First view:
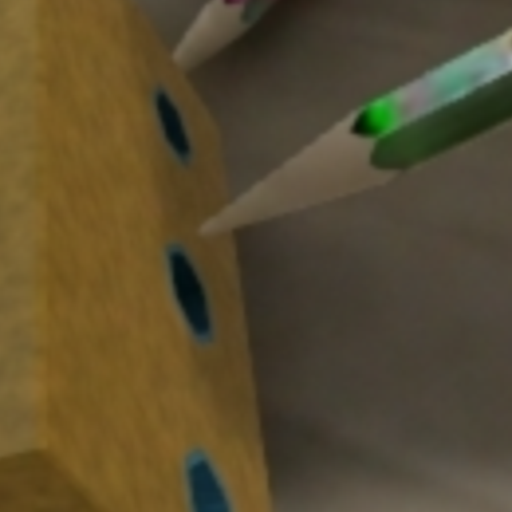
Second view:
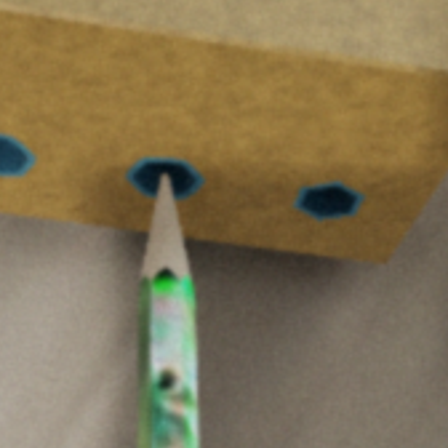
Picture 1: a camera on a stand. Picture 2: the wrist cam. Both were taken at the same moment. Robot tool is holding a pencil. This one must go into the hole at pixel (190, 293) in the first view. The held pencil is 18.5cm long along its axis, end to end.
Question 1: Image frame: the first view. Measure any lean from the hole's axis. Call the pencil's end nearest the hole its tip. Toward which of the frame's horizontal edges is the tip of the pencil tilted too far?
Toward the bottom edge
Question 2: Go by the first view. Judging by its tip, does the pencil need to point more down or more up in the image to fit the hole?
up
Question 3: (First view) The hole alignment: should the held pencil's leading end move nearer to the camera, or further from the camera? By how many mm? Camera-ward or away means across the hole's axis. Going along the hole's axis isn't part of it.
7.5 mm further
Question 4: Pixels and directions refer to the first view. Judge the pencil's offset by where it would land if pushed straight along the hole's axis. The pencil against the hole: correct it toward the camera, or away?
away
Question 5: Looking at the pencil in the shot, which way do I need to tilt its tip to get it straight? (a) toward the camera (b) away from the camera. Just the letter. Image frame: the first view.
a
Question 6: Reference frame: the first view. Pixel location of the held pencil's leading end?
(201, 233)
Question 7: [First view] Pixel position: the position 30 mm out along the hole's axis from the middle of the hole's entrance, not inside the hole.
(489, 207)
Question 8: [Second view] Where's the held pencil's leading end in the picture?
(164, 176)
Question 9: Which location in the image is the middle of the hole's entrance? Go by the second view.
(165, 178)
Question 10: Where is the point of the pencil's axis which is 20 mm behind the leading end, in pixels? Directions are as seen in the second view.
(166, 295)
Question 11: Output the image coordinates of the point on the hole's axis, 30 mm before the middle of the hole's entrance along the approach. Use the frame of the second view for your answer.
(147, 364)
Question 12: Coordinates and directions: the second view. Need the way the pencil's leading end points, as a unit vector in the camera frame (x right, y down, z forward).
[-0.02, -0.92, 0.40]
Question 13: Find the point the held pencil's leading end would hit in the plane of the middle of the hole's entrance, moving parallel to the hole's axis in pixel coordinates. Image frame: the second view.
(167, 143)
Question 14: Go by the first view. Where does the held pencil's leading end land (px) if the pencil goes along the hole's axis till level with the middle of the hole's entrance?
(151, 248)
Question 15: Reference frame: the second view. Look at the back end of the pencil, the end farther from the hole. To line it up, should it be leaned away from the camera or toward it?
Away
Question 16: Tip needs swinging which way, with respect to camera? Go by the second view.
Toward the camera.
